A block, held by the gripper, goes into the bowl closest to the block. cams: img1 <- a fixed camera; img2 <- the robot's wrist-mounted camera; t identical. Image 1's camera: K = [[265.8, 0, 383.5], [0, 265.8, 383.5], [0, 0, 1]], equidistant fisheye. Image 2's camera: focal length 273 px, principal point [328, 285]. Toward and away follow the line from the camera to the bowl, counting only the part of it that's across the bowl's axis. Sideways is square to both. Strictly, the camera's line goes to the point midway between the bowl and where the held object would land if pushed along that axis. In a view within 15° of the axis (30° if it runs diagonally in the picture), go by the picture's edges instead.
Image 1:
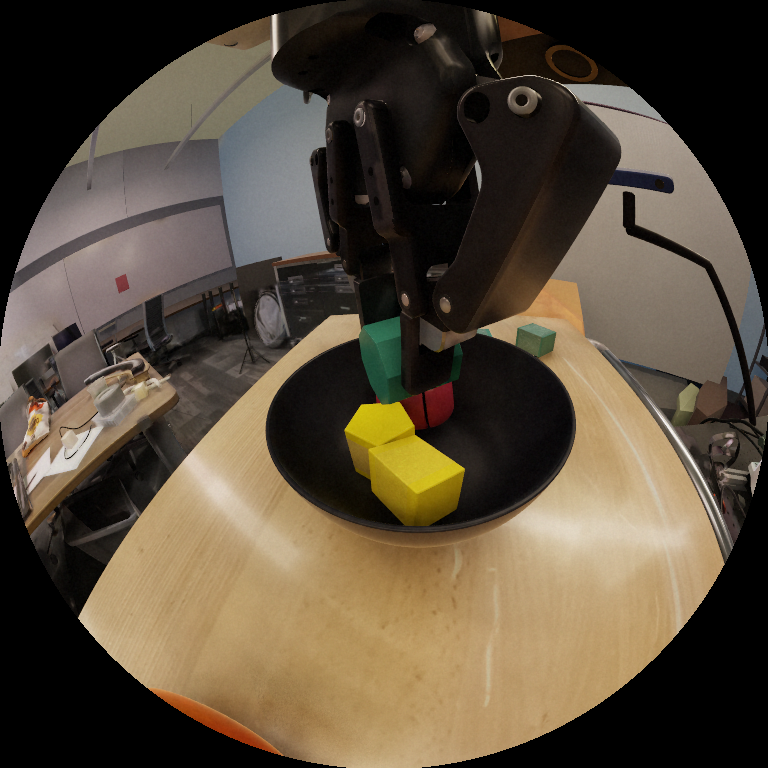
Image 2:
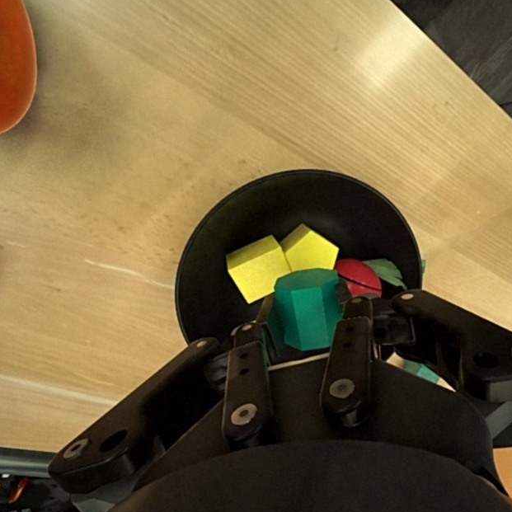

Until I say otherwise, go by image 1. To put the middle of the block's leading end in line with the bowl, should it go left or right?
Right
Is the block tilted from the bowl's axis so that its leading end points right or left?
Left
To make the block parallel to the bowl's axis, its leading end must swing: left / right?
Right
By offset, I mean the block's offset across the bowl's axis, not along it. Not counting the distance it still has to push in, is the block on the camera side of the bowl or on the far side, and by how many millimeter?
On the camera side, 3.8 mm.
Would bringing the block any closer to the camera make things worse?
Yes
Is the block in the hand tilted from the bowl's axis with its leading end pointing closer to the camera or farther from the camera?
Farther
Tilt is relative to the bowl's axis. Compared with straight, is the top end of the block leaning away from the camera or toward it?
Toward
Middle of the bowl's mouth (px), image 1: [419, 386]
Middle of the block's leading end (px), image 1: [408, 383]
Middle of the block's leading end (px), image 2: [310, 295]
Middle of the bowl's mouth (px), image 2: [312, 301]
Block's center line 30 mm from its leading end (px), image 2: [311, 314]
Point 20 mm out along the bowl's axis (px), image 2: [318, 314]
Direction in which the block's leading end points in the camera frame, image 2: [-0.06, -0.33, 0.94]
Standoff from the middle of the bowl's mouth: 4.2 mm
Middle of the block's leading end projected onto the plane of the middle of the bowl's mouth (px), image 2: [309, 292]
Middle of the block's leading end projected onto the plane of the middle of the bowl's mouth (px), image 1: [408, 390]
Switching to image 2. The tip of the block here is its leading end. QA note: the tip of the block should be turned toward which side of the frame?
Left
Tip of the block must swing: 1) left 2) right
1
